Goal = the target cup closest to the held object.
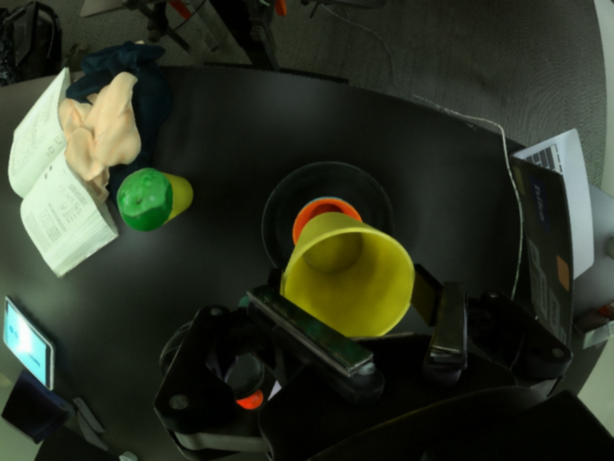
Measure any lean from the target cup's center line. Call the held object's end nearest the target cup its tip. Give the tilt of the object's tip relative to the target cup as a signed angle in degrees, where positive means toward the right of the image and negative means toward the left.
-6°
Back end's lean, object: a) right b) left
a
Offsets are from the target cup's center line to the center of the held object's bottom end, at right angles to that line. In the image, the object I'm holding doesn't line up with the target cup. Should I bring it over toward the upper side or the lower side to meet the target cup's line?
lower
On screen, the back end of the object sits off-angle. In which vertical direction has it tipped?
Down
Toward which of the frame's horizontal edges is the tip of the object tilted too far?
Toward the top edge
